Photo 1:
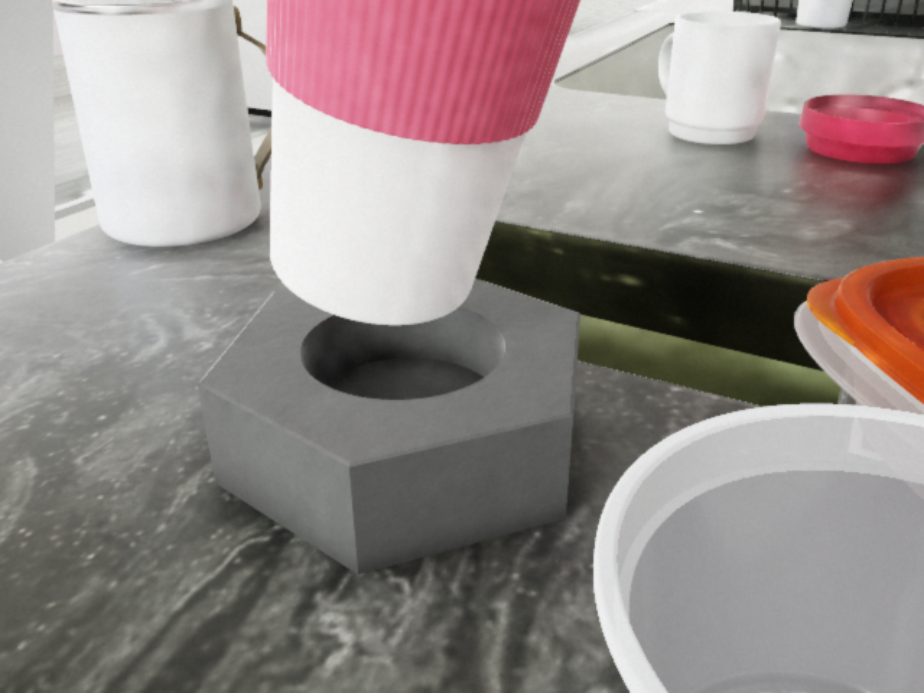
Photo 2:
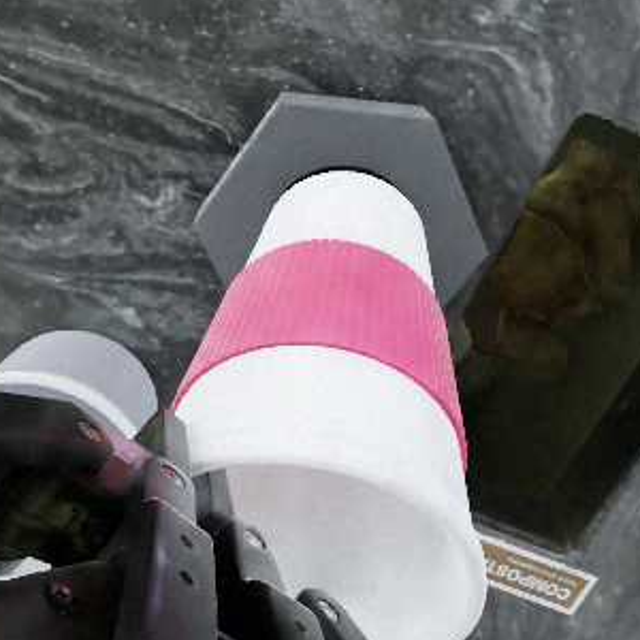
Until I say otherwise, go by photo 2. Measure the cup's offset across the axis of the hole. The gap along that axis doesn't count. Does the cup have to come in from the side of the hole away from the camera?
No

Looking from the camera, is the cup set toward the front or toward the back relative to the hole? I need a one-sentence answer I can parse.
It is set toward the front.

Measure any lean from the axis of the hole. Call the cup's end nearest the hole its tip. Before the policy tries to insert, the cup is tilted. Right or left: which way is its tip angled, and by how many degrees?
Right, 8 degrees

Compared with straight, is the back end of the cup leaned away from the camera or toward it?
Away from the camera

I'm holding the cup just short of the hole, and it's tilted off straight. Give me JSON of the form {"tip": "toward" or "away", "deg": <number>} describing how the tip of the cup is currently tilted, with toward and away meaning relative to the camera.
{"tip": "toward", "deg": 12}
